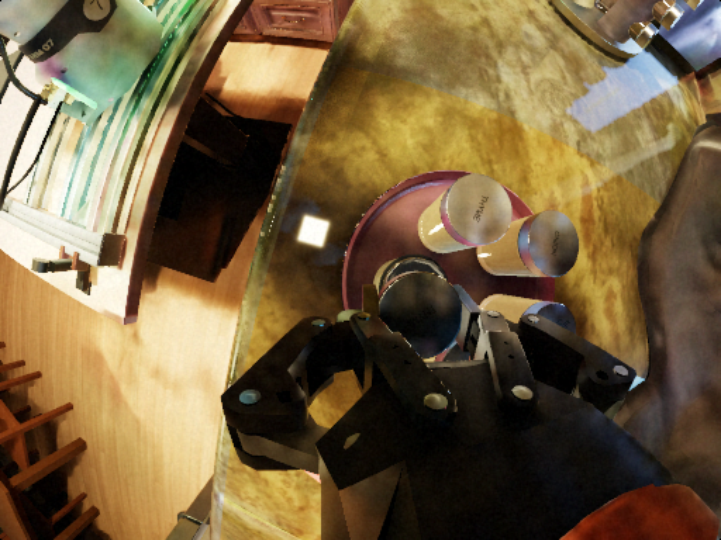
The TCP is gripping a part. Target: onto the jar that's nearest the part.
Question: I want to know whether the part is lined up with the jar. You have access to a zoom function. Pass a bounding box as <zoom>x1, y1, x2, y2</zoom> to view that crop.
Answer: <zoom>320, 220, 480, 380</zoom>
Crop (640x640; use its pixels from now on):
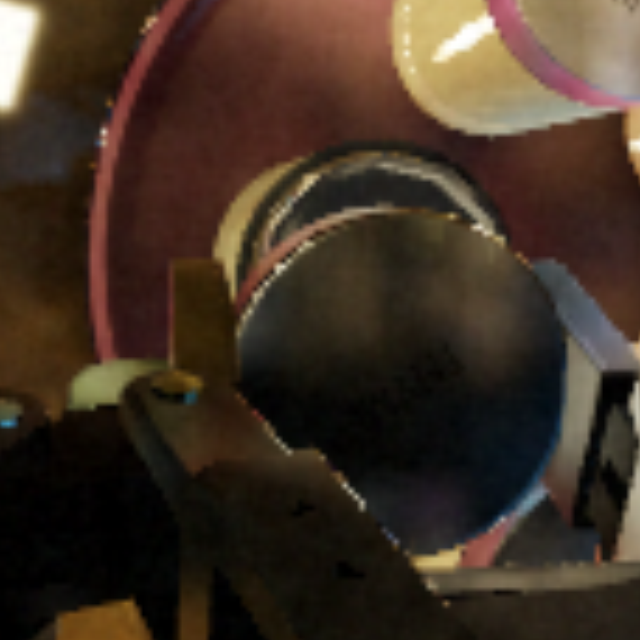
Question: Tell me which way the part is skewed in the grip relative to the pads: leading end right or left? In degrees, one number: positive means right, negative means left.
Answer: 1
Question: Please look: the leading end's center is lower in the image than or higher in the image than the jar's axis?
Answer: Lower
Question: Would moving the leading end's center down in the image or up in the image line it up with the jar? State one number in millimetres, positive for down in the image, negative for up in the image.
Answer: -10.3
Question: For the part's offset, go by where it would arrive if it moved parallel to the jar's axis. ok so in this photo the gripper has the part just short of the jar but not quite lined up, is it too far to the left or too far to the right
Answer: too far to the left
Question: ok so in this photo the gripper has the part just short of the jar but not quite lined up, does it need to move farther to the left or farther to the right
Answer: farther to the right
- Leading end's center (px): (382, 374)
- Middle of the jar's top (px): (391, 287)
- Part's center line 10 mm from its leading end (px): (397, 386)
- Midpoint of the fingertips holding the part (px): (361, 323)
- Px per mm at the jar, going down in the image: 7.1
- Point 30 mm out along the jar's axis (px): (437, 304)
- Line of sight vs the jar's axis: 11°
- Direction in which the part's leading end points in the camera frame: [-0.01, -0.01, 1.00]
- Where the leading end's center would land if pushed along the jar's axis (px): (363, 360)
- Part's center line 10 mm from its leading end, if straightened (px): (396, 385)
